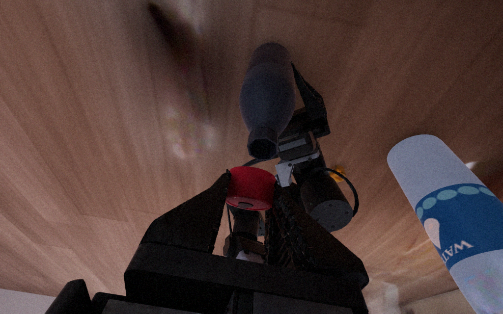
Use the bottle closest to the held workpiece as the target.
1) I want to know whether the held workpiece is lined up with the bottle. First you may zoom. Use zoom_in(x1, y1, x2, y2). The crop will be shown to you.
zoom_in(160, 70, 330, 240)
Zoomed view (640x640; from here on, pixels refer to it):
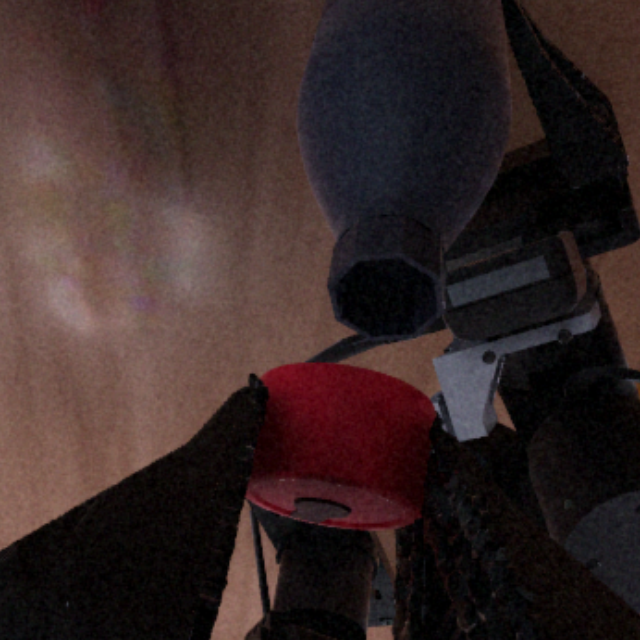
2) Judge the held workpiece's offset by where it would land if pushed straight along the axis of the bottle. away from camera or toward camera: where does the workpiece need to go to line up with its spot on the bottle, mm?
away from camera, 10 mm
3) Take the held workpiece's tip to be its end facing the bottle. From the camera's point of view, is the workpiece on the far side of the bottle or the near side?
The near side
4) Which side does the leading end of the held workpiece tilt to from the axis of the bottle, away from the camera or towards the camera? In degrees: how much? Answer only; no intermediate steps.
21° towards
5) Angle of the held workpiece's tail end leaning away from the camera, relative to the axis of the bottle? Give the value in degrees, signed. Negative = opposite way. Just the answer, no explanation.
+21
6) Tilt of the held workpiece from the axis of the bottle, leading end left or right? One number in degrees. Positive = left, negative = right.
-3
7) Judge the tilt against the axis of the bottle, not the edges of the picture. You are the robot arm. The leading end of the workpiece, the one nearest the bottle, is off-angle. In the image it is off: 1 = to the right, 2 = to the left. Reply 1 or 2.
1
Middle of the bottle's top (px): [386, 298]
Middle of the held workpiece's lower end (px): [345, 400]
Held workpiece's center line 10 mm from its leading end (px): [336, 454]
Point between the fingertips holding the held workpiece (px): [337, 429]
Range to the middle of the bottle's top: 18.3 cm
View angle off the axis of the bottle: 40°
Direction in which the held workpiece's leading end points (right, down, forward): [0.16, -0.88, 0.45]
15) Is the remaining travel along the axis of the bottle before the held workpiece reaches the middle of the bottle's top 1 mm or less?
No
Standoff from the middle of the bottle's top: 41 mm
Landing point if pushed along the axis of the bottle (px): [363, 259]
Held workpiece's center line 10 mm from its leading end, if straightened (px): [340, 444]
